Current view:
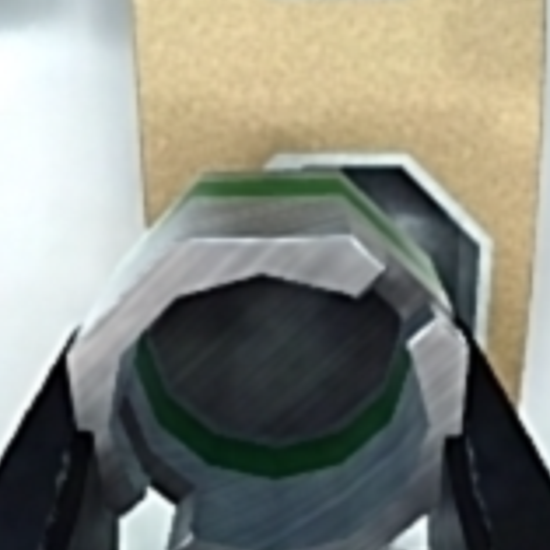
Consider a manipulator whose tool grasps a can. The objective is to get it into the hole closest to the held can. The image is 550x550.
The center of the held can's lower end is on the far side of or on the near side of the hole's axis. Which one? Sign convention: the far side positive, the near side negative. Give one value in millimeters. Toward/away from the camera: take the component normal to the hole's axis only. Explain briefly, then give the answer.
Leading end at (275, 318), hole at (342, 300)
Gap along the axis ≈ 18.0 mm
Pushed straight in, it lands at (279, 274)
Its miss has a component of 27.2 px to the near side
Scale that way ≈ 5.96 px/mm
Offset = 27.2 / 5.96 = 4.6 mm
Final answer: -4.6
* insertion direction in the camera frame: [0.03, -0.39, 0.92]
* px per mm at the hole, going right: 6.3
